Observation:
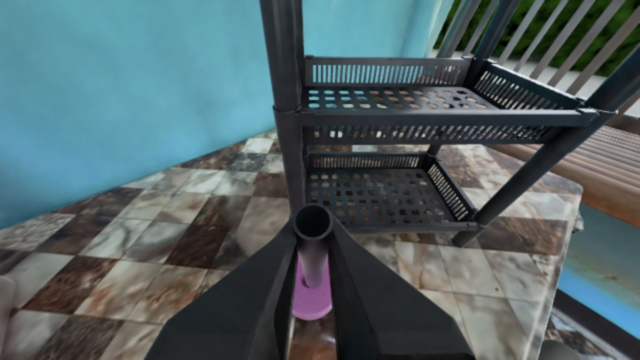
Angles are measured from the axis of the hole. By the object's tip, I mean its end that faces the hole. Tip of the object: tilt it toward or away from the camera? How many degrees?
Toward, 9.5°

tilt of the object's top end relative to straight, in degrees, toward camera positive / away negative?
+9.5°

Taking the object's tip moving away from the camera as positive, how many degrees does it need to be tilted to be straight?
-9.5°

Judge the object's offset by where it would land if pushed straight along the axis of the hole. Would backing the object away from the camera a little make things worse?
No

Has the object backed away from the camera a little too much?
No

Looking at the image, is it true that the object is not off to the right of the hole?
No
